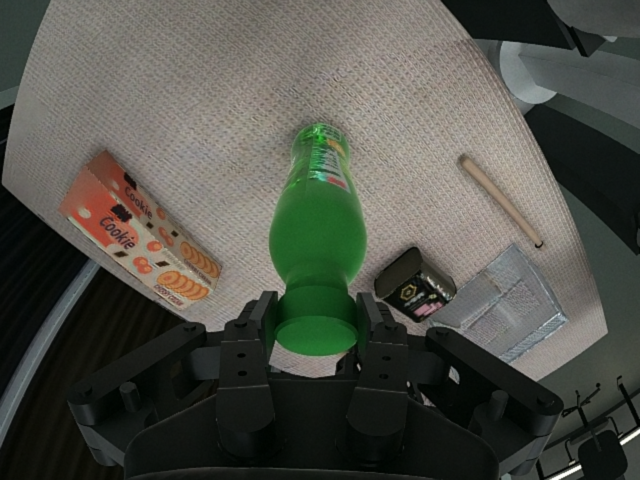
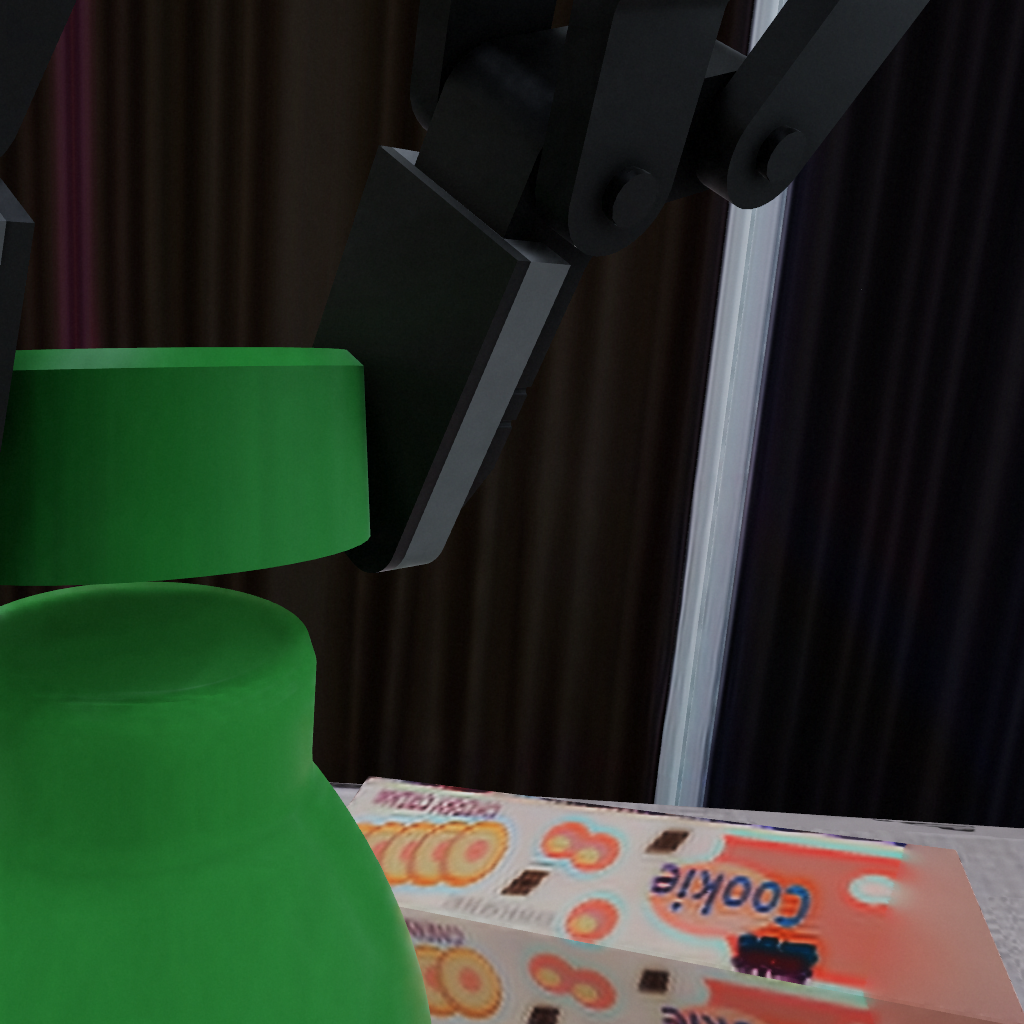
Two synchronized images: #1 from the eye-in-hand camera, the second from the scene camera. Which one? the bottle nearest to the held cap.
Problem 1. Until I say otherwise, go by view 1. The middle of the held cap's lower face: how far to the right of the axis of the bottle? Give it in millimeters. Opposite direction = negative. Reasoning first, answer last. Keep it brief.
Leading end at [316, 309], bottle at [316, 299]
Gap along the axis ≈ 10.3 mm
Pushed straight on, it lands at [317, 295]
Its miss has a component of 0.7 px right
Scale that way ≈ 1.9 px/mm
Offset = 0.7 / 1.9 = 0.4 mm
So: 0.4

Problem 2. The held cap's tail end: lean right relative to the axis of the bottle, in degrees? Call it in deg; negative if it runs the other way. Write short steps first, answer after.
Leading end at [316, 309]
10 mm back along its center line: [316, 326]
If it were straight, that would be at [316, 324]
The difference has a component of 0.0 px left
At about 2.08 px/mm, that's 0.0 / 2.08 = 0.0 mm
Its tail end leans asin(0.0 / 10) = 0° that way
So: 0

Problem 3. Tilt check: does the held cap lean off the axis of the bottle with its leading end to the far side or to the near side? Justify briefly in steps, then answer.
Leading end at [316, 309]
10 mm back along its center line: [316, 326]
If it were straight, that would be at [316, 324]
The difference has a component of 2.2 px to the far side
At about 1.31 px/mm, that's 2.2 / 1.31 = 1.7 mm
Its tail end leans asin(1.7 / 10) = 10° that way, so its leading end points to the near side
So: near side

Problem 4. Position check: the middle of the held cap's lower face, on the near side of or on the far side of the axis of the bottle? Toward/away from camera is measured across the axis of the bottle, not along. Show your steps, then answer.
View 1: leading end at [316, 309], bottle at [316, 299]
View 2: leading end at [154, 543], bottle at [141, 635]
Let g be the gap along the axis, d the offset away from view 1's camera, and s the offset to the right in view 1
s ≈ 0.4 mm
In view 1 it looks 5.1 mm out along the axis: 0.72 g + 0.7 d = 5.1
In view 2 it looks 8.5 mm out along the axis: 0.93 g + 0.33 d - 0.16 s = 8.5
Solving: g = 10.4 mm, d = -3.4 mm
So: near side

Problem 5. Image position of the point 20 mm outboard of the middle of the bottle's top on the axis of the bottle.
[315, 328]

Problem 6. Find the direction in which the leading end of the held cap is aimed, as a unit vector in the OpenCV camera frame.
[0.02, -0.71, 0.71]

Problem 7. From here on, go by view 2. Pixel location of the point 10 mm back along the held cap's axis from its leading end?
[147, 436]

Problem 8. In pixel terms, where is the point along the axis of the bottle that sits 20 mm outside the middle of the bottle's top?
[143, 434]

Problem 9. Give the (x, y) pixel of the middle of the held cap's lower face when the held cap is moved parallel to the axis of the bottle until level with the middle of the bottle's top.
[152, 646]
